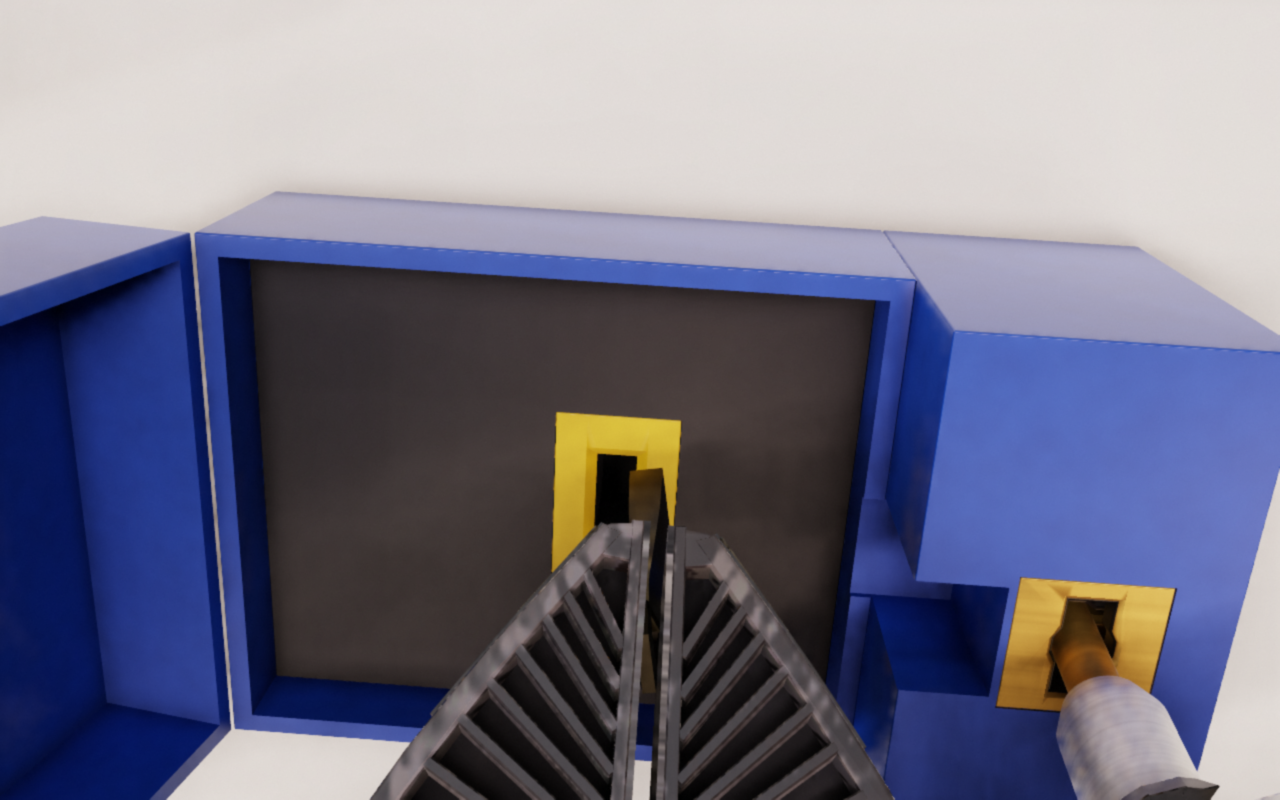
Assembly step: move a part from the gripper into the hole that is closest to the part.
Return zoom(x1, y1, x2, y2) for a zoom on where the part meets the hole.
zoom(470, 350, 820, 700)
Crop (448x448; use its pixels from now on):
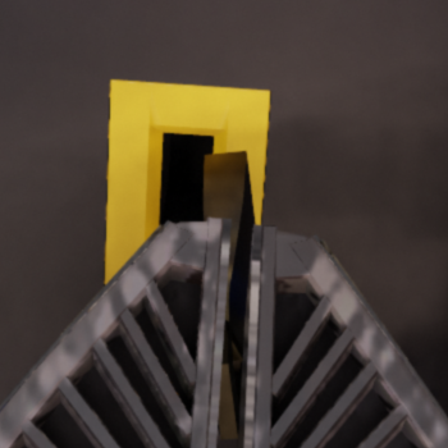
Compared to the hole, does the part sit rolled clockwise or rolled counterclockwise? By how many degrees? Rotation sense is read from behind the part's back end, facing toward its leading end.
Counterclockwise, 10°
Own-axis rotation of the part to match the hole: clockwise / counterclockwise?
Clockwise
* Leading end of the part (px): [231, 202]
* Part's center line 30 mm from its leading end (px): [226, 354]
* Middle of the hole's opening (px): [185, 191]
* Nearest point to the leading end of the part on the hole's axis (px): [176, 242]
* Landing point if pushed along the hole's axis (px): [236, 153]
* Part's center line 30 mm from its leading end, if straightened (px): [217, 354]
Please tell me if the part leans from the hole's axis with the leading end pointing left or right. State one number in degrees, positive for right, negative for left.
-1
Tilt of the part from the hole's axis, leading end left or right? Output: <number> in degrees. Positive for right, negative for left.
-1
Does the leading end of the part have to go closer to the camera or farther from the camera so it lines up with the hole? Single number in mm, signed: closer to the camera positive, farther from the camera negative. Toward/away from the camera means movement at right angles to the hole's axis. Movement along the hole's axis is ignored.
-5.4
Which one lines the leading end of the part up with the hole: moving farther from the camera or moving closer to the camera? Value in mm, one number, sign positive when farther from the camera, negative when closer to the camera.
5.4
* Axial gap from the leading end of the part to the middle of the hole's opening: 12.7 mm
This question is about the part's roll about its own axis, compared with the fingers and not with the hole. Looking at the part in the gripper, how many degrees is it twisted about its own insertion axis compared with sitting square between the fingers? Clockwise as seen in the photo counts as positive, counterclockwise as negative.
-10°
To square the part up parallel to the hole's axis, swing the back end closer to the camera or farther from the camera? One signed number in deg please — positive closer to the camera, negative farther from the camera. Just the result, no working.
0
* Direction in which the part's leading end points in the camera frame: [0.02, -0.34, 0.94]
